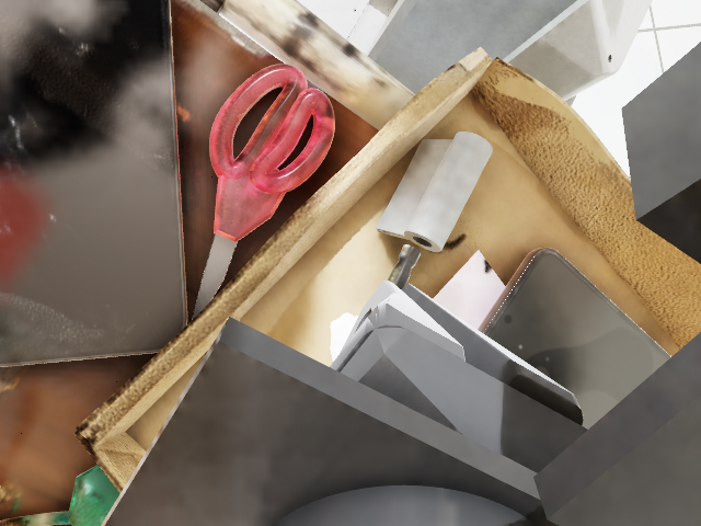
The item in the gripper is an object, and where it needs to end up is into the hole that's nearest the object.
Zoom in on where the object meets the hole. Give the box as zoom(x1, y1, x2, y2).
zoom(360, 190, 470, 300)
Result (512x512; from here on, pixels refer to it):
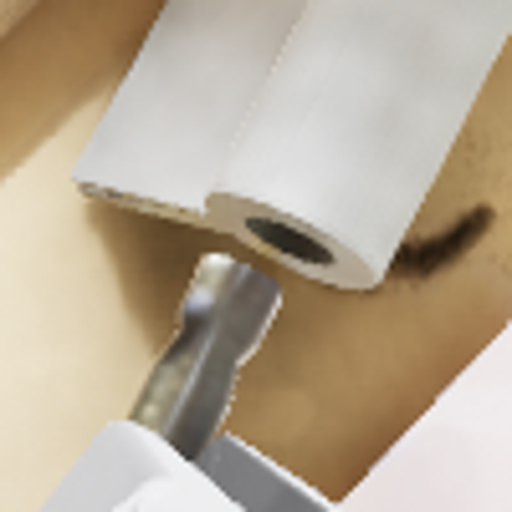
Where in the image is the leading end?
[247, 268]
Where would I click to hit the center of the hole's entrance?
[289, 241]
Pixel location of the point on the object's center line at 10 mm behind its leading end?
[188, 384]
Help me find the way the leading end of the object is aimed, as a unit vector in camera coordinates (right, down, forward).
[0.46, -0.87, 0.18]
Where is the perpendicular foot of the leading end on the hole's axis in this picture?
[266, 285]
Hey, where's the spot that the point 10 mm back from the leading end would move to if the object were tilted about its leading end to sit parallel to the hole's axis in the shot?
[185, 383]
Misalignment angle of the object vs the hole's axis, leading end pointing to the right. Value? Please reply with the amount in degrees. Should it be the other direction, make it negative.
-1
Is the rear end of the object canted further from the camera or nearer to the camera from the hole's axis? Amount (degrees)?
nearer, 1°
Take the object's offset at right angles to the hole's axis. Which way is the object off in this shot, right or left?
It's off to the left.
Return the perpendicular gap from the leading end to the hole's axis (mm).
2.7 mm
